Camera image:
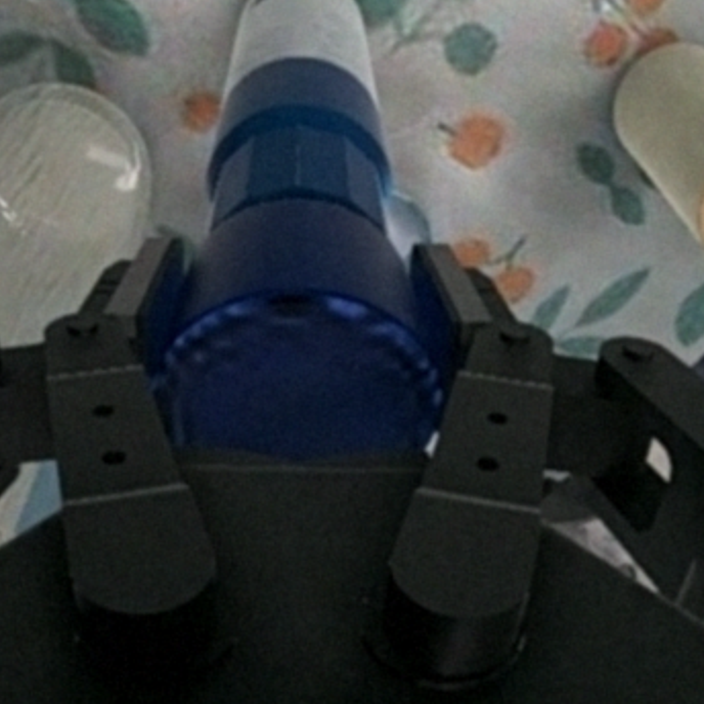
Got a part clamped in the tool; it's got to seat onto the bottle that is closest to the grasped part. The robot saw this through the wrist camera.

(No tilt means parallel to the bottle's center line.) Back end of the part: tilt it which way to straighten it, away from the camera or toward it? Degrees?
Away from the camera, 3.4°
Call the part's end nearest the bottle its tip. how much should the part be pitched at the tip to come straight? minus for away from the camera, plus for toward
+3.4°
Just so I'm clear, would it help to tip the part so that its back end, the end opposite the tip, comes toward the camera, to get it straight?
No
